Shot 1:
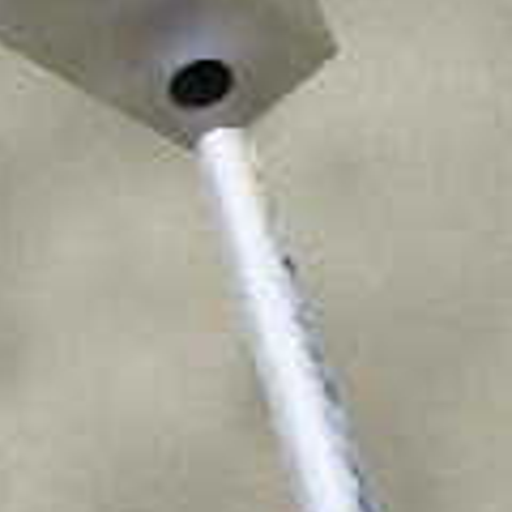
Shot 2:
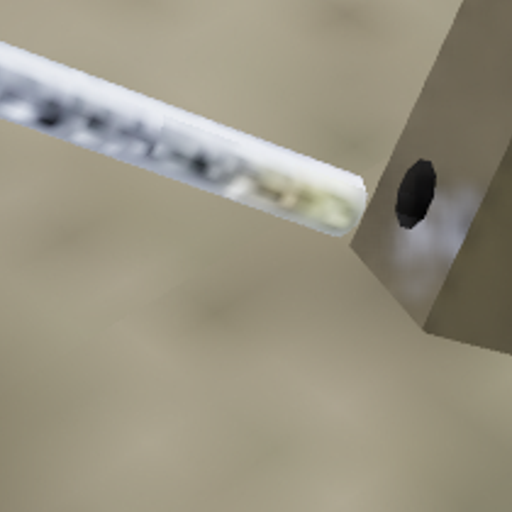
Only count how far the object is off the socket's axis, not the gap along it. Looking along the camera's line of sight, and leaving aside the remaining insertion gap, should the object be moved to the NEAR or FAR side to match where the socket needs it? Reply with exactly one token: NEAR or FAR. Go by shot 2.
NEAR
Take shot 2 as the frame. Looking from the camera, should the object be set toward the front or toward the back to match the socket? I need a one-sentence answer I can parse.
It should be set toward the front.
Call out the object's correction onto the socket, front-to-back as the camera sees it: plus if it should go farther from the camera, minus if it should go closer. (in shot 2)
-3 mm
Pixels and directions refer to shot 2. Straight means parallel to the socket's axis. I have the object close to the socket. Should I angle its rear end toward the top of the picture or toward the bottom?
Bottom
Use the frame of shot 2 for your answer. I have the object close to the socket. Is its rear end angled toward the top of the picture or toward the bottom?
Top
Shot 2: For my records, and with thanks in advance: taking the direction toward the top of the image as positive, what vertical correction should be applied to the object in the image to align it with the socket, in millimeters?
+3 mm
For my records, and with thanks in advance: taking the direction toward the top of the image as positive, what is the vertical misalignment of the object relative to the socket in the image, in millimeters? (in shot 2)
-3 mm
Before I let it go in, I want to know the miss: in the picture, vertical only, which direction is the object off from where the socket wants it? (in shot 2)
Down
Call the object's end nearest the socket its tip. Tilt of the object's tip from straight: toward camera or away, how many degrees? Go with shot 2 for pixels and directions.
Away, 2°
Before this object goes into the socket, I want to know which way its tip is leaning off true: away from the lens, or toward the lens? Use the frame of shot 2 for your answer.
Away from the lens
